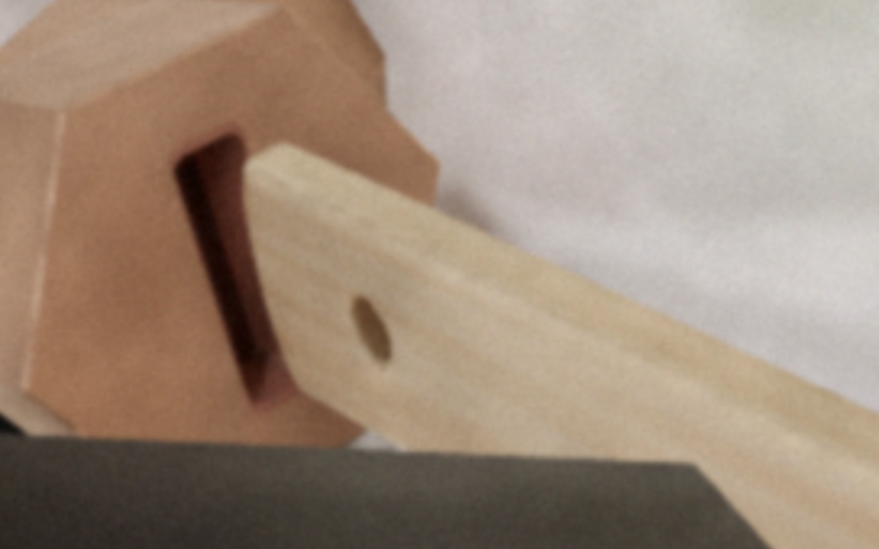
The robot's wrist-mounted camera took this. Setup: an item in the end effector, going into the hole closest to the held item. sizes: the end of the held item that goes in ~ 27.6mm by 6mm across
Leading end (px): (276, 259)
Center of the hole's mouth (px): (246, 270)
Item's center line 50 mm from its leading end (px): (568, 411)
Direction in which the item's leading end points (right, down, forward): [-0.55, -0.28, 0.78]
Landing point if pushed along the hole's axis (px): (204, 241)

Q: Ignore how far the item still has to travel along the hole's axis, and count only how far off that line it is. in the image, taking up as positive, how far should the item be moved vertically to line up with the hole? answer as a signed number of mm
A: -2.0 mm

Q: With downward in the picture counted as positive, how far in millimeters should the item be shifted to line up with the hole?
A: +2.0 mm

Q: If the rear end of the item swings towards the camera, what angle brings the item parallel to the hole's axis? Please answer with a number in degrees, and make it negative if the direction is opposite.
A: -0.9

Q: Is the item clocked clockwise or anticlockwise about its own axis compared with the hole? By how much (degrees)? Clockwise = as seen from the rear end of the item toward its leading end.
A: Clockwise, 1.2°

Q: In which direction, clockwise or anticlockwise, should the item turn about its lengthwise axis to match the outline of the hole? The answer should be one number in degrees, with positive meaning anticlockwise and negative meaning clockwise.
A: 1.2

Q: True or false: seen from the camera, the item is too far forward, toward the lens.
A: True

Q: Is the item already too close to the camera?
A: Yes

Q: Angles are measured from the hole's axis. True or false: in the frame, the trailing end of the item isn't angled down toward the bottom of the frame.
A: False
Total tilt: 7.9°
